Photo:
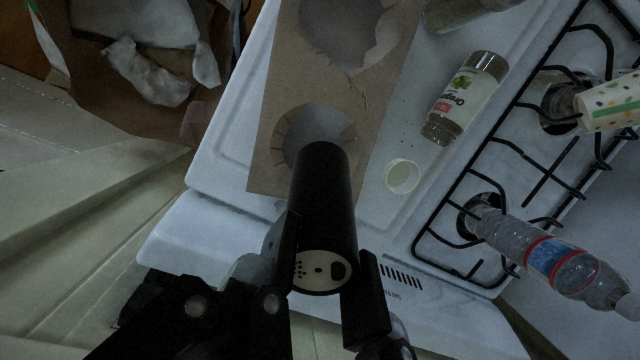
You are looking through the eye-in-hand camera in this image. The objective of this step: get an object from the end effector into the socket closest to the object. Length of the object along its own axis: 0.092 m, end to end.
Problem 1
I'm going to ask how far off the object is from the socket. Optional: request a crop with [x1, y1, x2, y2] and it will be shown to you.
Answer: [220, 20, 490, 290]
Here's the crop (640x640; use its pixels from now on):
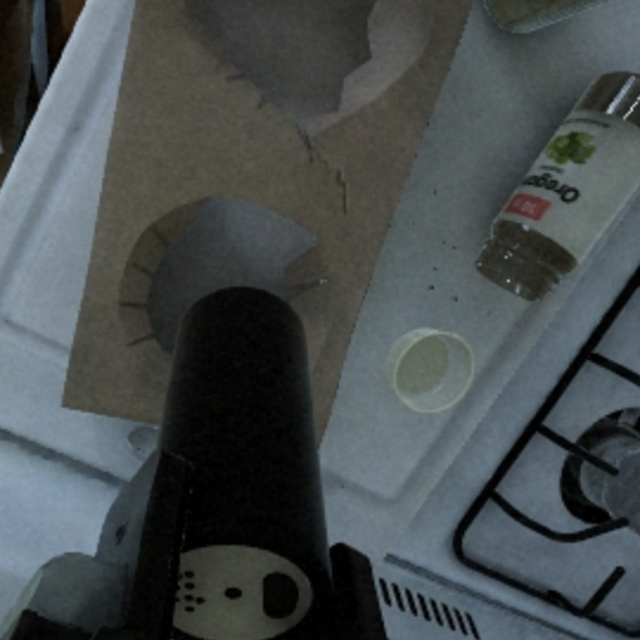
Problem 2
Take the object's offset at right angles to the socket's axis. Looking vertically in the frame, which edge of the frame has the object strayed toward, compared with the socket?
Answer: The bottom edge
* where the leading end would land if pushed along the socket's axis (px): [224, 316]
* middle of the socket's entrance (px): [229, 309]
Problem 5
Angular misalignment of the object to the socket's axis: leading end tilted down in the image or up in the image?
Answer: up
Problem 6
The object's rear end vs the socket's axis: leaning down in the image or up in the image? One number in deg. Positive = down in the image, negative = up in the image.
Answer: 15
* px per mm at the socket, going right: 2.6
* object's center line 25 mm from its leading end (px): [239, 389]
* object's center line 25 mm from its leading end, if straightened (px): [256, 367]
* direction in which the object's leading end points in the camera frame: [0.03, -0.56, 0.83]
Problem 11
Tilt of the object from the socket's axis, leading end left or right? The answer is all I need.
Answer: right
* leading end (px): [241, 344]
